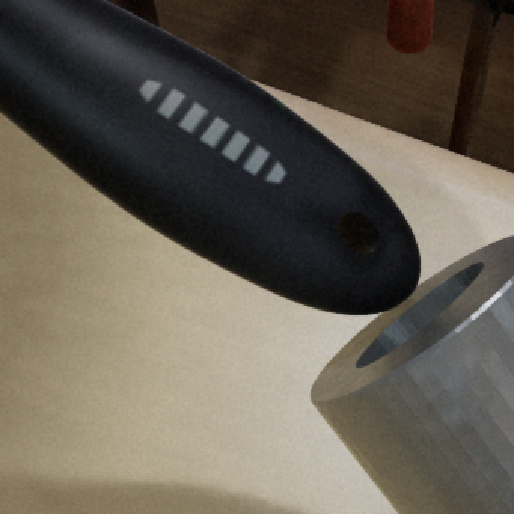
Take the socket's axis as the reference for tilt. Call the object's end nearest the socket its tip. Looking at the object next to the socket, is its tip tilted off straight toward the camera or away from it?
Its tip is tilted off away from the camera.

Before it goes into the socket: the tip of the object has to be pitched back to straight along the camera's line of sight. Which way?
Toward the lens

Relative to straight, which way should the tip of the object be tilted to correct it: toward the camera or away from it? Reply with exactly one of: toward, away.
toward

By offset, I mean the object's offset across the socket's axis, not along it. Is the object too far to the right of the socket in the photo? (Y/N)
Y

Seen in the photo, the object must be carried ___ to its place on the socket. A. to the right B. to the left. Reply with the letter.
B

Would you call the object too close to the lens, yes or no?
No

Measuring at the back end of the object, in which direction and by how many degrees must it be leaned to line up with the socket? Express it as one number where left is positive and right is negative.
-21°

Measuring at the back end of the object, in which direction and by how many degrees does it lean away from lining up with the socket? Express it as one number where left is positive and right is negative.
+21°

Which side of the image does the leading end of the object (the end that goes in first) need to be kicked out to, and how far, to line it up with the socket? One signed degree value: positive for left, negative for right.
21°
